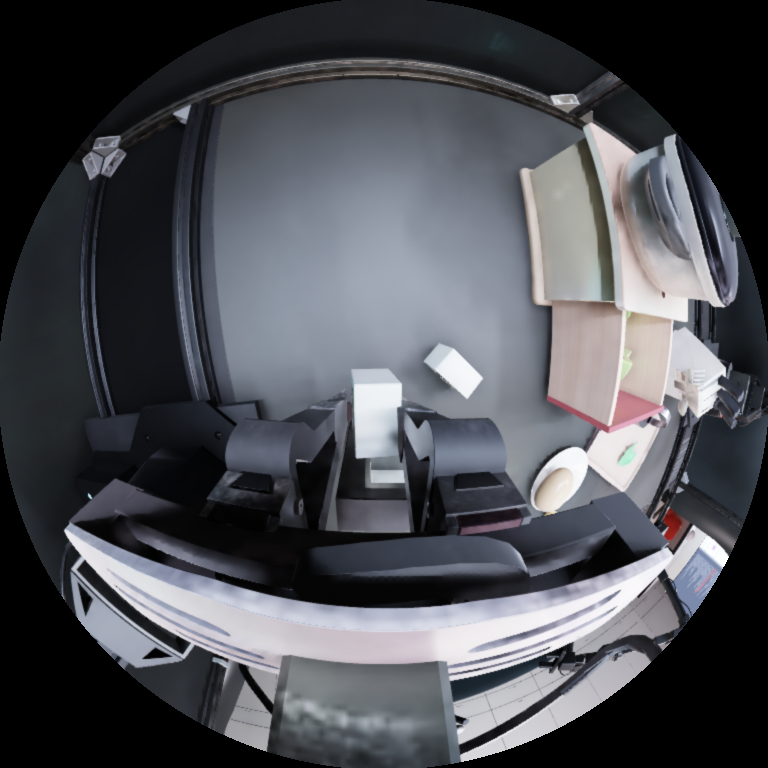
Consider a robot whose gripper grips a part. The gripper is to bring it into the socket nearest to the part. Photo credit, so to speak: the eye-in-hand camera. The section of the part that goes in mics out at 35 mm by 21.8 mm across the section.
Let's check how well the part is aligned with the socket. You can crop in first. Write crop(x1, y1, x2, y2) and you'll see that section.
crop(300, 360, 460, 520)
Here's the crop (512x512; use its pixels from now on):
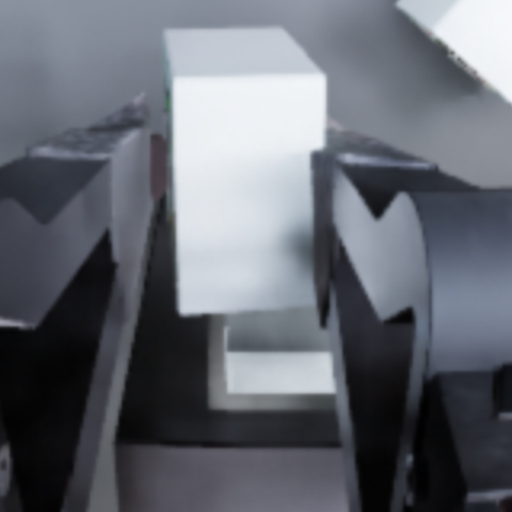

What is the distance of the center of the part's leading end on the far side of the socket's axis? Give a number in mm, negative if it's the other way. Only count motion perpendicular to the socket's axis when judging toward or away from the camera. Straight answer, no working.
1.3

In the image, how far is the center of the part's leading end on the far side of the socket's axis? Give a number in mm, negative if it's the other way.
1.3

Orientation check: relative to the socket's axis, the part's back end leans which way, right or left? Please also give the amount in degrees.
2° left

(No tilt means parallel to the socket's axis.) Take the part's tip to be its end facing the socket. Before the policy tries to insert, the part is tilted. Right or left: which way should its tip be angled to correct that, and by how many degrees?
Left, 2 degrees

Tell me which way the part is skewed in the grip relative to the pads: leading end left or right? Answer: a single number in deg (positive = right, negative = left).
0

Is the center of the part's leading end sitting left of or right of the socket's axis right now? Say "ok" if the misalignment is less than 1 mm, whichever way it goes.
left

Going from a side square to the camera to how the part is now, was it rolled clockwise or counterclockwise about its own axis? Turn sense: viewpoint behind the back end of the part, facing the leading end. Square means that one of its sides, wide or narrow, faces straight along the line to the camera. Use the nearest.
counterclockwise

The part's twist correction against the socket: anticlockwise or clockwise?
The twist correction is clockwise.

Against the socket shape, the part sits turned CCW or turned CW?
CCW
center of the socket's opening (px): [293, 332]
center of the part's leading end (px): [235, 262]
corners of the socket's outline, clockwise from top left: [226, 281], [347, 282], [376, 393], [224, 392]
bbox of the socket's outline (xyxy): [224, 281, 376, 393]
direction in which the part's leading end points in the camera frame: [-0.01, 0.97, 0.25]
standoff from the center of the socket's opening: 12.3 mm
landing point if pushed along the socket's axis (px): [233, 325]
